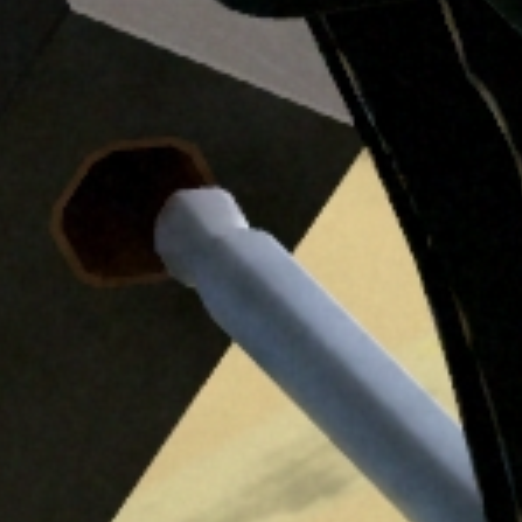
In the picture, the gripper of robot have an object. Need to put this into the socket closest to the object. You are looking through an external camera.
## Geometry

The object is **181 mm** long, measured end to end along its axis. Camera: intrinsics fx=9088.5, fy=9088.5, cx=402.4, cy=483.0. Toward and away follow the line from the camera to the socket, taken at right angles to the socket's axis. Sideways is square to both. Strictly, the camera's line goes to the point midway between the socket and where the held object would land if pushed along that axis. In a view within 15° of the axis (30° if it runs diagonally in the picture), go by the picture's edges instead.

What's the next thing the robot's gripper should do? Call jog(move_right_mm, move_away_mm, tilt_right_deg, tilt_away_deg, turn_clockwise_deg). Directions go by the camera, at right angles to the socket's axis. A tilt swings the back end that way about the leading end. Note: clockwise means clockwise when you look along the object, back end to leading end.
jog(-2.9, 2.4, -9, 6, 0)

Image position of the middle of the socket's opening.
(137, 212)

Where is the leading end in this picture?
(186, 220)

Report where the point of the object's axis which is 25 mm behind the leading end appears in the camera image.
(318, 353)

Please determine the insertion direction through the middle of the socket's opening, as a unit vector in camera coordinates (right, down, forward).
[-0.30, -0.55, 0.77]

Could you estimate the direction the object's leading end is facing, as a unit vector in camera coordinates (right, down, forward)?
[-0.39, -0.40, 0.83]

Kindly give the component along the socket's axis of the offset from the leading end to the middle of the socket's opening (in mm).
6.8

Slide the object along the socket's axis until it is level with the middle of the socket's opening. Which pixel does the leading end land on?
(159, 171)
